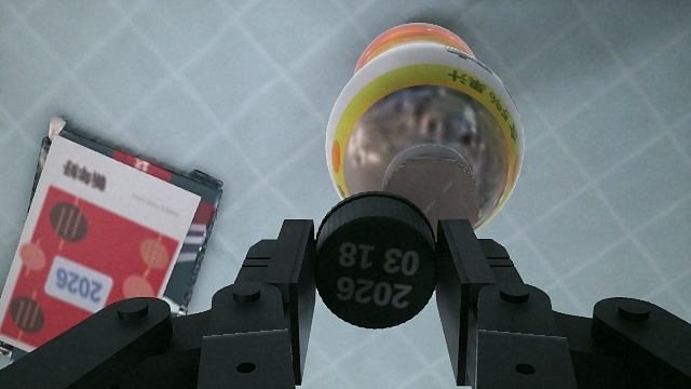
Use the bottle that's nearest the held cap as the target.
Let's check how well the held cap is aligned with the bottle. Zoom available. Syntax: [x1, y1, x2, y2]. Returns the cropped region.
[290, 59, 620, 389]
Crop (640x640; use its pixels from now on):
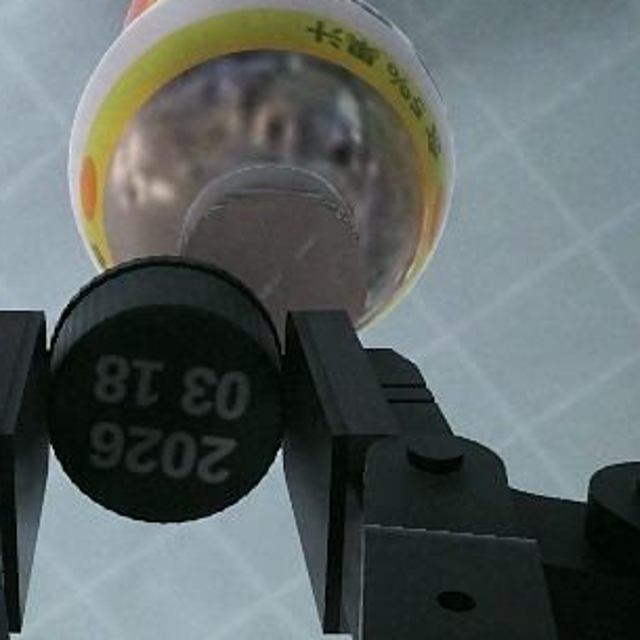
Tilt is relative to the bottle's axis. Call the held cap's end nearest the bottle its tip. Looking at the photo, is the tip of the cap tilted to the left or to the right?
To the left.
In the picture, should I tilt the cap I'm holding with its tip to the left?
No
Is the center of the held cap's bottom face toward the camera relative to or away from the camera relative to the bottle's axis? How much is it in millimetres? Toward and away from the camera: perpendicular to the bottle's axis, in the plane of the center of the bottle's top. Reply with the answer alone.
Away, 8.5 mm
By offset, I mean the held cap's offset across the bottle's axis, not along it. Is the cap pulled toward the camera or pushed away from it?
pushed
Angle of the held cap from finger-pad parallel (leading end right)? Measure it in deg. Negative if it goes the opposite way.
0
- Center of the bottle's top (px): [272, 286]
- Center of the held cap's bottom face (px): [164, 365]
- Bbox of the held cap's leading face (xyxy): [47, 253, 282, 471]
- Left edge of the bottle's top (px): [176, 288]
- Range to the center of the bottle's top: 17.1 cm
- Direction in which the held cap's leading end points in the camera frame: [0.03, -0.31, 0.95]
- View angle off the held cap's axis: 23°
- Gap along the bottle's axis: 6.1 mm
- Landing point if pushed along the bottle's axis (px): [166, 348]
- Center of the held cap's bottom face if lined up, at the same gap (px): [274, 302]
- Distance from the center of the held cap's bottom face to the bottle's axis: 16.6 mm
